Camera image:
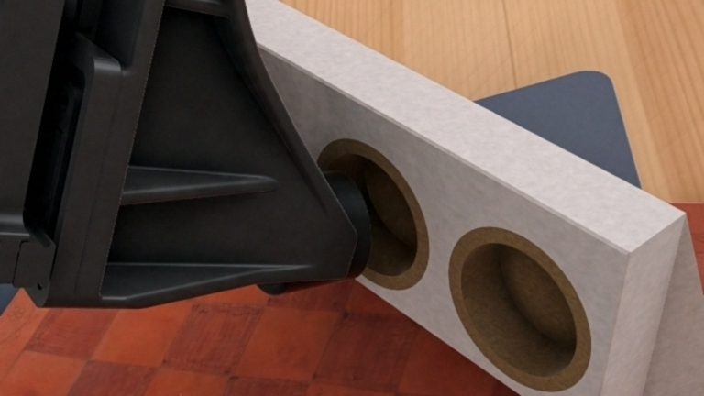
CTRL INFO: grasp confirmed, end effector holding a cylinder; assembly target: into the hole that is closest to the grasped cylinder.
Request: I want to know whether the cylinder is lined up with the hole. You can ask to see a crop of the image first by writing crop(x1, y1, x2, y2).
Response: crop(250, 100, 480, 330)
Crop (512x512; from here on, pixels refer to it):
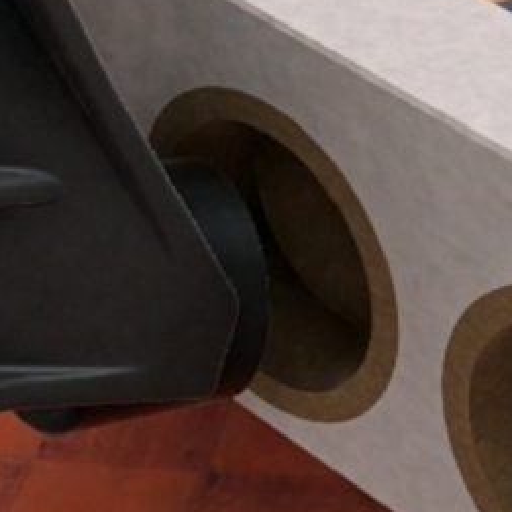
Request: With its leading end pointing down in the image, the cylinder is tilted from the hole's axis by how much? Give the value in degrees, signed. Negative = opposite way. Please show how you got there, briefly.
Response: Leading end at (205, 278)
10 mm back along its center line: (131, 291)
If it were straight, that would be at (141, 313)
The difference has a component of 24.3 px up in the image
At about 8.67 px/mm, that's 24.3 / 8.67 = 2.8 mm
Its tail end leans asin(2.8 / 10) = 16° that way, so its leading end points down in the image
So: +16
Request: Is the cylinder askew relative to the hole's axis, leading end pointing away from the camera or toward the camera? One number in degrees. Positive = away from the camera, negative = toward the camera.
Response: -1
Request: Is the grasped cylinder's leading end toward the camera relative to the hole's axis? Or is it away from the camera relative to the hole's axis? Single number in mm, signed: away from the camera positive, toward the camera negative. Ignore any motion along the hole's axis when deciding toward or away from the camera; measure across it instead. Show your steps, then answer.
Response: Leading end at (205, 278), hole at (265, 257)
Gap along the axis ≈ 4.0 mm
Pushed straight in, it lands at (230, 264)
Its miss has a component of 33.5 px away from the camera
Scale that way ≈ 4.76 px/mm
Offset = 33.5 / 4.76 = 7.0 mm
So: +7.0
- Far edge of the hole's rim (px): (195, 296)
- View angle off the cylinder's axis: 60°
